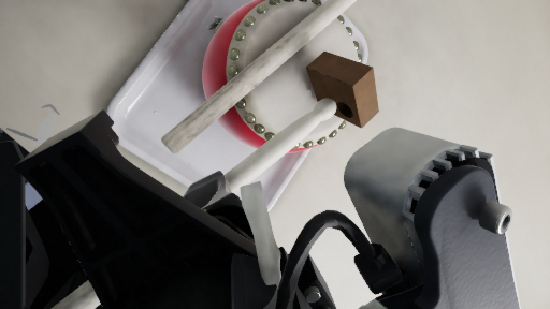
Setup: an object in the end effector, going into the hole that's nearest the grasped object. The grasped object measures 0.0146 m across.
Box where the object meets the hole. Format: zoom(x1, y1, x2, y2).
zoom(260, 60, 370, 170)
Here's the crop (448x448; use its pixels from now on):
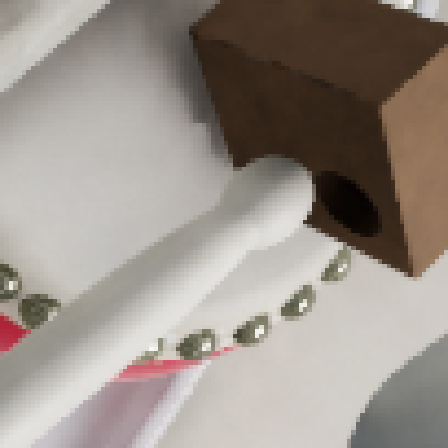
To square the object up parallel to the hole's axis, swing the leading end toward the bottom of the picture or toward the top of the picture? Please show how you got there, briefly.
Leading end at (302, 172)
50 mm back along its center line: (98, 333)
If it were straight, that would be at (104, 357)
The difference has a component of 20.6 px toward the top of the picture
At about 5.93 px/mm, that's 20.6 / 5.93 = 3.5 mm
Its rear end leans asin(3.5 / 50) = 4° that way, so its leading end points toward the bottom of the picture
Final answer: up
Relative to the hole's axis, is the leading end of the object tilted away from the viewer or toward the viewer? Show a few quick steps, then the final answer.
If it were straight, the object would be seen about 64° from end-on
It's seen about 57° from end-on
Its rear end leans 64 - 57 = 7° toward the viewer, so its leading end points away from the viewer
Final answer: away
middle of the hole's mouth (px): (347, 204)
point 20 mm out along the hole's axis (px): (271, 276)
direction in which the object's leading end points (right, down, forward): [0.74, -0.59, 0.33]
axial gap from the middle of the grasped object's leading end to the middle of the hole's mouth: 2.5 mm
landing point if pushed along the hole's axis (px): (311, 164)
